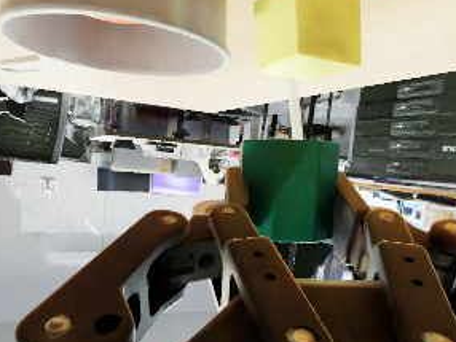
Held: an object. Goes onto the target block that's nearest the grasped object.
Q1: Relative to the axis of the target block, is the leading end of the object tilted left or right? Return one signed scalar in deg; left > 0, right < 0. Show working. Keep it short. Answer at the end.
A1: Leading end at (288, 142)
30 mm back along its center line: (284, 216)
If it were straight, that would be at (280, 216)
The difference has a component of 4.2 px right
At about 2.47 px/mm, that's 4.2 / 2.47 = 1.7 mm
Its back end leans asin(1.7 / 30) = 3° that way, so its leading end points left
Answer: 3

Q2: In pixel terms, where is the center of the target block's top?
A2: (306, 70)

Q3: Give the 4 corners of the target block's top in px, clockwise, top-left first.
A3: (257, 72), (298, 55), (362, 68), (312, 82)

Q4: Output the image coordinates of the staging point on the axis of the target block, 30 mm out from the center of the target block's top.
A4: (298, 145)

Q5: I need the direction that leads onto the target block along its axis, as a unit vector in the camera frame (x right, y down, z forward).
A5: [0.08, -0.99, -0.13]

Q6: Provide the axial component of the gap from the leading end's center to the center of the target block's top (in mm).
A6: 29.5 mm

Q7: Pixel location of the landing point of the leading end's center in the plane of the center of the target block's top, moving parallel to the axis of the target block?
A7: (296, 66)
